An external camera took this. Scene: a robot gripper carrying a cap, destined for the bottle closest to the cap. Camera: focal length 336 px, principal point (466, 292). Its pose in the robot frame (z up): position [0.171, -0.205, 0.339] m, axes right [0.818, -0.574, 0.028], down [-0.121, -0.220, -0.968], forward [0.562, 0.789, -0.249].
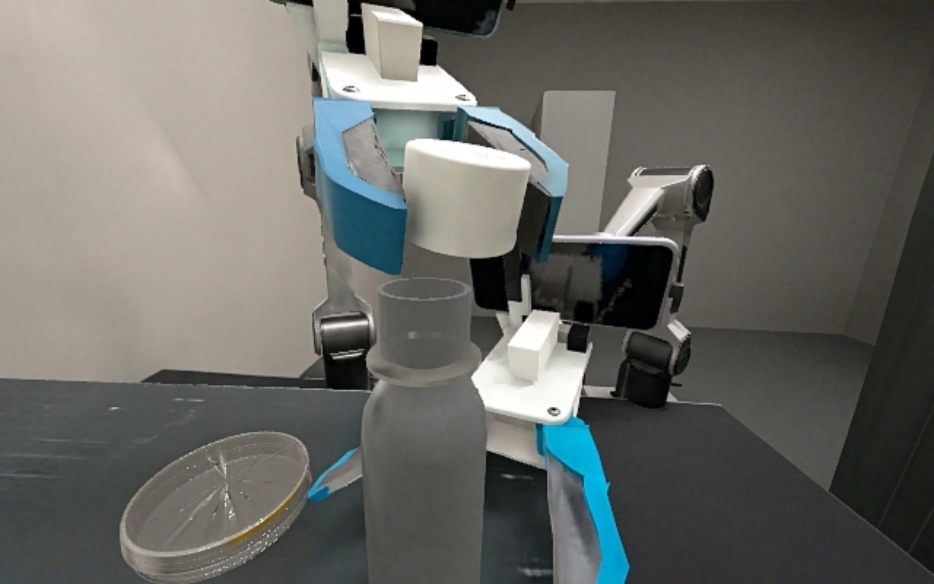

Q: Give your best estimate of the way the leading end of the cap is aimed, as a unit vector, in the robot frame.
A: [0.05, 0.30, -0.95]
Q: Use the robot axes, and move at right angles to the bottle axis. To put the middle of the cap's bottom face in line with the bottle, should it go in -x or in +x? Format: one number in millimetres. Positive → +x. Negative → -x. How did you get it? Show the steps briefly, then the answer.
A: Move right ≈ -11.6 mm, along [0.86, -0.51, 0.00]
Move away from the camera ≈ 2.3 mm, along [0.51, 0.86, 0.00]
x: -11.6 × 0.86 + 2.3 × 0.51 = -8.8 mm
Answer: -8.8
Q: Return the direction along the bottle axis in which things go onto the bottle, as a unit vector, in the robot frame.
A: [0.00, 0.00, -1.00]
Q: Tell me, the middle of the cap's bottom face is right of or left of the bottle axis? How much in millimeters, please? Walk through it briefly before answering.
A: Leading end at (457, 232), bottle at (424, 287)
Gap along the axis ≈ 20.9 mm
Pushed straight on, it lands at (456, 289)
Its miss has a component of 31.3 px right
Scale that way ≈ 2.7 px/mm
Offset = 31.3 / 2.7 = 11.6 mm
Answer: right, 11.6 mm
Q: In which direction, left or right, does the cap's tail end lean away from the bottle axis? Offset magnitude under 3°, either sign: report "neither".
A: right
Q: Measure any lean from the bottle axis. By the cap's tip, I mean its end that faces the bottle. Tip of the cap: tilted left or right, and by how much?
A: Left by 6°
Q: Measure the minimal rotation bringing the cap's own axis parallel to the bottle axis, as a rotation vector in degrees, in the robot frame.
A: [-17, 3, 0]
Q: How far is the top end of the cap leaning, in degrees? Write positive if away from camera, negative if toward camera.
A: -16°
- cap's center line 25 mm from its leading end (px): (468, 157)
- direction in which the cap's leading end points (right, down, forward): [-0.16, 0.85, 0.50]
